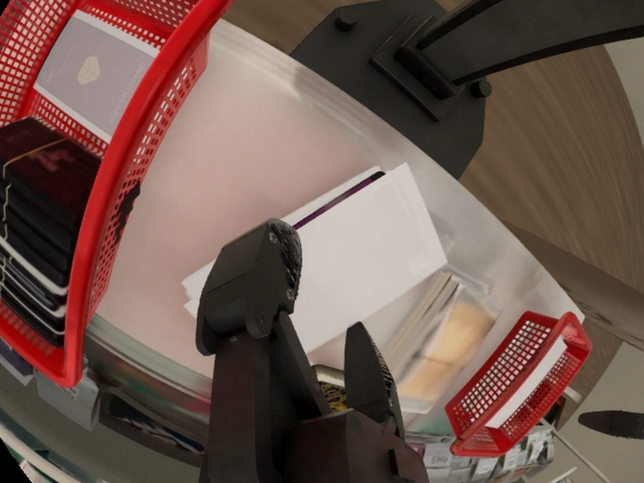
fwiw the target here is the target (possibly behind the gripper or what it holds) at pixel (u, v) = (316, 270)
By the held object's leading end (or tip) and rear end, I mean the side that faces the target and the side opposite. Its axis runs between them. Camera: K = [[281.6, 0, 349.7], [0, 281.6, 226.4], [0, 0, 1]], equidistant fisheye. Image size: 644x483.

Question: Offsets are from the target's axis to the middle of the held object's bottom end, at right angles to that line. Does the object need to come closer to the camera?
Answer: Yes.
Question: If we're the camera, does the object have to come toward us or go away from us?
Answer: toward us
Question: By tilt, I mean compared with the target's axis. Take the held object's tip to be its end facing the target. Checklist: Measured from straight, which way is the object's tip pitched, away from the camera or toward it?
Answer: The tip is pitched 7° toward the camera.
